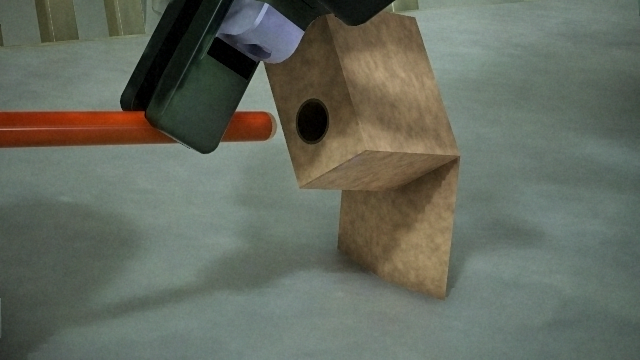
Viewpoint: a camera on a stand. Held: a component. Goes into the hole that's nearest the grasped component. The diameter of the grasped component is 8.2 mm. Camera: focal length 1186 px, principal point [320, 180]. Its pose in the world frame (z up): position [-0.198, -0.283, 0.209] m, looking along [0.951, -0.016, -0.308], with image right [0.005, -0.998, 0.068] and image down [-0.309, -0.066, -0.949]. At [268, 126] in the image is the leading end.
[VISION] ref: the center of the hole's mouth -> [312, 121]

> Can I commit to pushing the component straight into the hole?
Not yet. Swing the component's back end 3.8° toward the top of the picture, pivoting on its leading end. Shift the component 2.3 mm toward the top of the picture. Then push it straight in.
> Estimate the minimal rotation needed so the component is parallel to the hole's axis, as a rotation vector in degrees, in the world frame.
[3, 3, 1]
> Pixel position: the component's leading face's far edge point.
[258, 125]
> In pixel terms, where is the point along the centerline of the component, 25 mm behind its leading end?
[198, 127]
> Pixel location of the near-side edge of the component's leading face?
[279, 127]
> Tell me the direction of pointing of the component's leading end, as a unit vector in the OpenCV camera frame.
[0.70, -0.04, 0.71]
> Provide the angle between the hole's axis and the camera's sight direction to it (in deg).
43.4
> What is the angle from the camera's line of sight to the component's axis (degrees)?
47.0
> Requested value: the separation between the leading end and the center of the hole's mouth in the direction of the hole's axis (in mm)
16.7
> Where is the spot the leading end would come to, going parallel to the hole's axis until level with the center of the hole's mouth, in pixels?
[310, 129]
